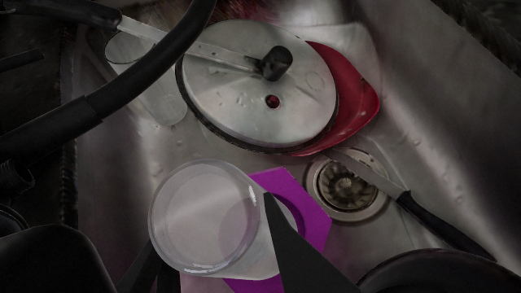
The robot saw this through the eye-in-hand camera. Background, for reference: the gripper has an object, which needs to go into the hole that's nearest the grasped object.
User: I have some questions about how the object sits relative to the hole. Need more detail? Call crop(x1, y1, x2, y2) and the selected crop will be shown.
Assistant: crop(170, 103, 360, 293)
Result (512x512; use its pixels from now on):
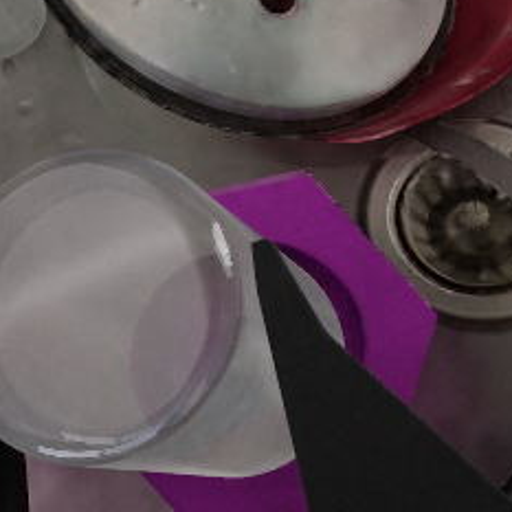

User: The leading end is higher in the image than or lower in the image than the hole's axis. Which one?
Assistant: Higher

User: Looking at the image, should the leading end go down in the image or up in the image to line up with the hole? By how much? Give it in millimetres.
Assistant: Down, 2.0 mm
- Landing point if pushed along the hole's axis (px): (235, 348)
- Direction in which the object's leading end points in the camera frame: [0.14, 0.30, 0.94]

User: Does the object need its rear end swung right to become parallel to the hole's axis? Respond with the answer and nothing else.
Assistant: Yes

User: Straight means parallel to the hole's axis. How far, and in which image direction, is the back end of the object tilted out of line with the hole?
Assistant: 6.2° to the left
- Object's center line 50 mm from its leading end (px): (200, 347)
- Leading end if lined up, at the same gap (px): (251, 364)
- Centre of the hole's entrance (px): (252, 355)
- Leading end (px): (233, 357)

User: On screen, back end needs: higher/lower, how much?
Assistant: Lower, 17.0°
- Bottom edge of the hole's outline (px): (252, 472)
